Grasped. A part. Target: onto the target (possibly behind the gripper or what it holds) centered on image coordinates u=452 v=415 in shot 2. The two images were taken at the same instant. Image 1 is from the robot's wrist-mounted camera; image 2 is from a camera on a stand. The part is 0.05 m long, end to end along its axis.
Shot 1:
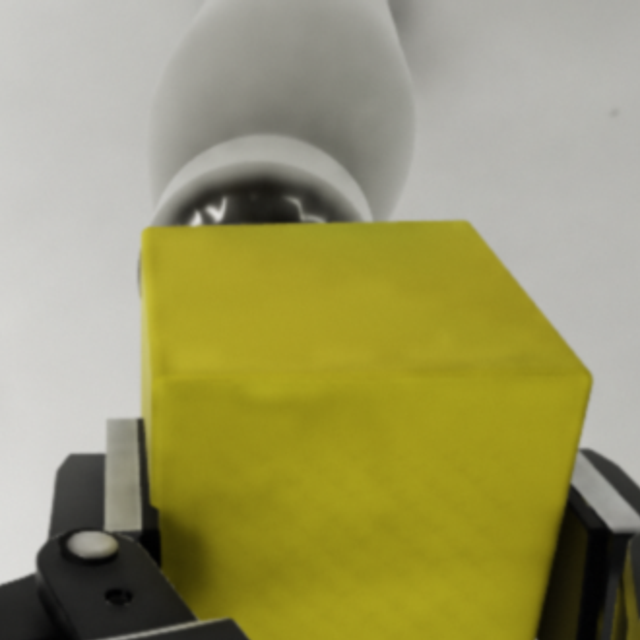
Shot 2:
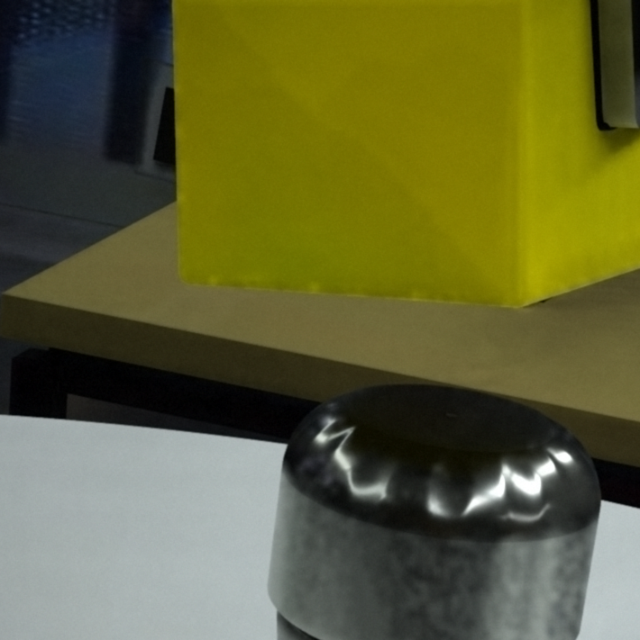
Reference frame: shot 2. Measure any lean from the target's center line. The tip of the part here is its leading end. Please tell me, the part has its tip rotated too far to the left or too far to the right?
Too far to the right.
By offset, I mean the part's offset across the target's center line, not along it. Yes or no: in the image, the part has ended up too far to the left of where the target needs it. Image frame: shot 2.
Yes
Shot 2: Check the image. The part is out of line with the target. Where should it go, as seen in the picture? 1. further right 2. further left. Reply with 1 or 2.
1
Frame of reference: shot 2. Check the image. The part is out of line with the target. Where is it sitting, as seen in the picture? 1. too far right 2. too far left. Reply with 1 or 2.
2
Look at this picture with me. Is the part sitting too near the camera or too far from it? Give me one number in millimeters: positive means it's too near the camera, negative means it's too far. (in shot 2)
-7 mm
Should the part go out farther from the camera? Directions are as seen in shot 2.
No
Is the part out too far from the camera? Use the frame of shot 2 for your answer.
Yes
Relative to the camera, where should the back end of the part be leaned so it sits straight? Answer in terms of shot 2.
Toward the camera
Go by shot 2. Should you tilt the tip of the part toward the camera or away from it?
away
